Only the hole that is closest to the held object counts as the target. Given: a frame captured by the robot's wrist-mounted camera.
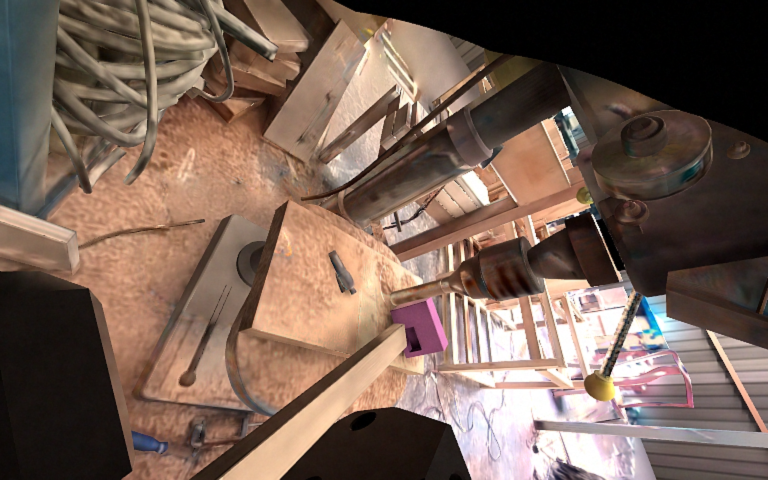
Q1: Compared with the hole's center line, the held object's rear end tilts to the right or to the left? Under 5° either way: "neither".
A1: neither

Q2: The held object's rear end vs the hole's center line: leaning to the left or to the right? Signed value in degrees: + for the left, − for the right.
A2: 1

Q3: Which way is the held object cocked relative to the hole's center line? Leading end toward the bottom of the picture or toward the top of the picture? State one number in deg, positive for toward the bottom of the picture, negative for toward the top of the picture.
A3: 0

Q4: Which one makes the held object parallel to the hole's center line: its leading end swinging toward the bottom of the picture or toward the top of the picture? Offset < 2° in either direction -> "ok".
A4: ok

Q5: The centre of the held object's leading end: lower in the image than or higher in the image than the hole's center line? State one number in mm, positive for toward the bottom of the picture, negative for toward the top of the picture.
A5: -11.6

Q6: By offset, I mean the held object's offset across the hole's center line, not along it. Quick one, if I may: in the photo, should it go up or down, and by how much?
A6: Down, 11.6 mm

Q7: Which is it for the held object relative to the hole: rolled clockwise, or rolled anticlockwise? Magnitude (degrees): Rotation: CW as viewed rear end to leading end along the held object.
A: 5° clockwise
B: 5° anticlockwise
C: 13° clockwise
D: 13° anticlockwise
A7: C

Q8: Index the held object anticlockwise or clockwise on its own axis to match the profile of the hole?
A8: anticlockwise

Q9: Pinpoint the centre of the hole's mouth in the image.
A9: [411, 339]

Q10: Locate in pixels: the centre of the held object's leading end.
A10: [400, 334]

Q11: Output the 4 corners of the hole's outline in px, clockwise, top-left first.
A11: [401, 329], [413, 326], [421, 350], [409, 352]

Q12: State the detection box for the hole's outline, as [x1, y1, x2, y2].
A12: [401, 326, 421, 352]

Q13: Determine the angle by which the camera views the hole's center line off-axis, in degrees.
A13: 28

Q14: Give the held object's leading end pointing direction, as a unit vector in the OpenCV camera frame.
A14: [0.43, -0.04, 0.90]

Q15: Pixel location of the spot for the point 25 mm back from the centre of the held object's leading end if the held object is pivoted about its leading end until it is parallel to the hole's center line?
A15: [392, 342]

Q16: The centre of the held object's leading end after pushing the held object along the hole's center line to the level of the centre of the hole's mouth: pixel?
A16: [405, 329]
